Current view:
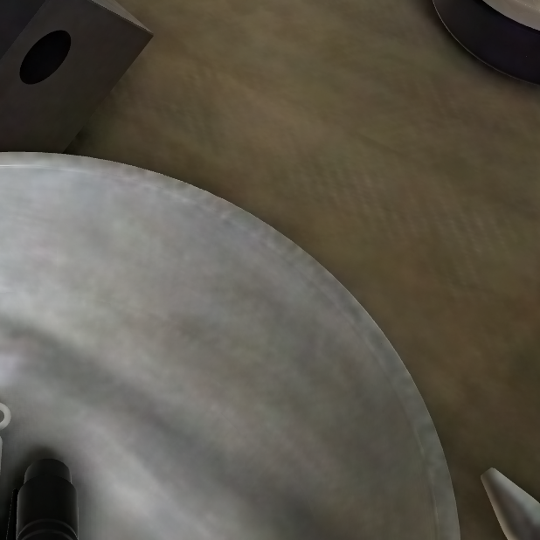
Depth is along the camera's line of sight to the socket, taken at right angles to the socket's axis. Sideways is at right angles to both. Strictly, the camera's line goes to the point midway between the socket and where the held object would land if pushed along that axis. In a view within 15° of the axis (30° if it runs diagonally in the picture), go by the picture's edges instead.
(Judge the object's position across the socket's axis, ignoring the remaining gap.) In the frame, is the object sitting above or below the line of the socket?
Below
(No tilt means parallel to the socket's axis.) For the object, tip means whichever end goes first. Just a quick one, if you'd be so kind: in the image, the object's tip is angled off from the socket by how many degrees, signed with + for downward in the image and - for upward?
-10°
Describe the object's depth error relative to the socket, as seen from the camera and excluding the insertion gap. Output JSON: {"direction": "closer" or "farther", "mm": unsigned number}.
{"direction": "farther", "mm": 2}
